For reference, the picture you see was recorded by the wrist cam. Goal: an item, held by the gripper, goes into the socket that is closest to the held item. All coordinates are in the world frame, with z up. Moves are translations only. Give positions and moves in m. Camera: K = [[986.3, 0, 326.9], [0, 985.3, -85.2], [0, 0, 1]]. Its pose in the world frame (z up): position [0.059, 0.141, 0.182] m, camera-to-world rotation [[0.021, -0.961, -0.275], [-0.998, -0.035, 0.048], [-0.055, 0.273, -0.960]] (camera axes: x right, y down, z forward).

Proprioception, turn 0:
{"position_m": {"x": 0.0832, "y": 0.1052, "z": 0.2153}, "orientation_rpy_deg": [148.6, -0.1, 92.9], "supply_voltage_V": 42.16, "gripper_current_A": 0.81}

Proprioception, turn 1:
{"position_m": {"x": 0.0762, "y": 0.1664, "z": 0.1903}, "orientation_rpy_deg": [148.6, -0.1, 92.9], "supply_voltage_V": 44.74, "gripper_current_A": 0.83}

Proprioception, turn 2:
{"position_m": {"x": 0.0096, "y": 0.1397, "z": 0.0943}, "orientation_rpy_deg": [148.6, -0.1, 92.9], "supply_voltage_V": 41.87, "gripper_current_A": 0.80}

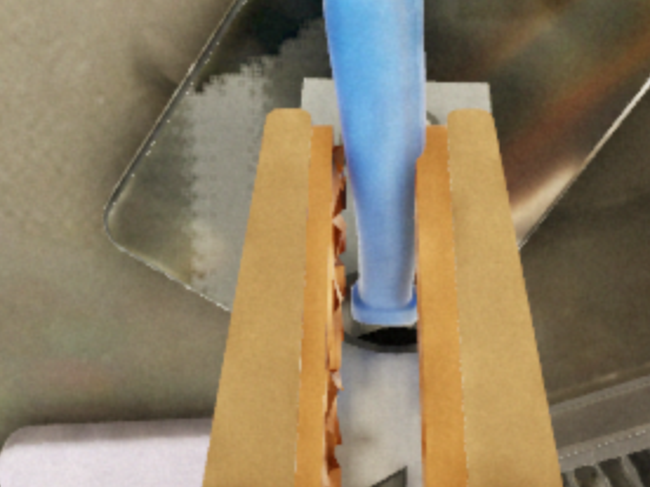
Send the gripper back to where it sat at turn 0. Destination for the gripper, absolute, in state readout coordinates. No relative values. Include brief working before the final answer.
Now at {"x": 0.0096, "y": 0.1397, "z": 0.0943}
Move by {"x": 0.0736, "y": -0.0345, "z": 0.1210}
x: 0.0096 + 0.0736 = 0.0832
y: 0.1397 - 0.0345 = 0.1052
z: 0.0943 + 0.1210 = 0.2153
Answer: {"x": 0.0832, "y": 0.1052, "z": 0.2153}
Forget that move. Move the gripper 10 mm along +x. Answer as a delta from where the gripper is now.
{"x": 0.0100, "y": 0.0000, "z": 0.0000}
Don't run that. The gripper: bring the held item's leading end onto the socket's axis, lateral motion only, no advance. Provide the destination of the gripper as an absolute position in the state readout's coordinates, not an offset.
{"x": 0.0106, "y": 0.1396, "z": 0.0929}
